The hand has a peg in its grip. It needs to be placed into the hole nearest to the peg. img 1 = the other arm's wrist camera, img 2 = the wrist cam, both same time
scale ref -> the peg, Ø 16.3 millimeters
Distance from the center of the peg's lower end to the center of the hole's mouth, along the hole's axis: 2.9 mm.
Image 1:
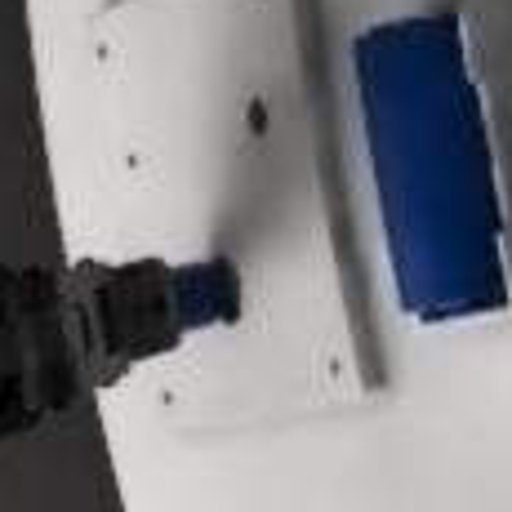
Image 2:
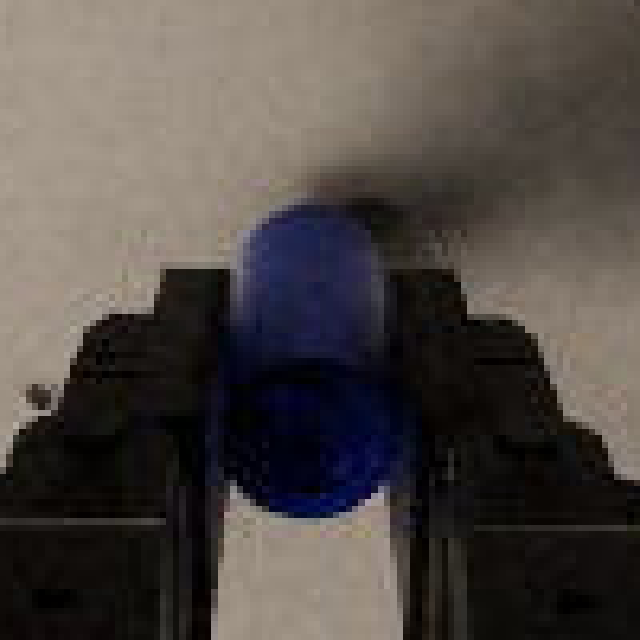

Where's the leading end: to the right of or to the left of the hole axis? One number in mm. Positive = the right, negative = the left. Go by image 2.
-7.2

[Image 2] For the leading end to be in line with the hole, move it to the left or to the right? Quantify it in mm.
right, 7.2 mm

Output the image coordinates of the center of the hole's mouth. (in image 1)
[224, 289]

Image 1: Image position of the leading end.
[202, 293]

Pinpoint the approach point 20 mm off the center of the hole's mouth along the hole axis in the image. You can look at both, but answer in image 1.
[166, 307]

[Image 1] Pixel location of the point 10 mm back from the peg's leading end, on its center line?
[179, 299]

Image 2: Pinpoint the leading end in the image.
[310, 268]

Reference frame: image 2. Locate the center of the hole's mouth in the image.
[375, 269]

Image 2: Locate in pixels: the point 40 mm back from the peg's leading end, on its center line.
[308, 404]

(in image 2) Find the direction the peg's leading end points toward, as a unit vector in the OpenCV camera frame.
[0.00, -0.24, 0.97]

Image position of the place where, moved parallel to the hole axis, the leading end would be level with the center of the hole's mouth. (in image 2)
[317, 259]

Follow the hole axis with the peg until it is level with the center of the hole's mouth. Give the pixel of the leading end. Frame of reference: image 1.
[210, 291]

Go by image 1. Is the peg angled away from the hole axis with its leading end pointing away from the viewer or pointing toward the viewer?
away

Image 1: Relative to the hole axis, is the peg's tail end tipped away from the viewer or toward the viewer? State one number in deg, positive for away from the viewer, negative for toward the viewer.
-15
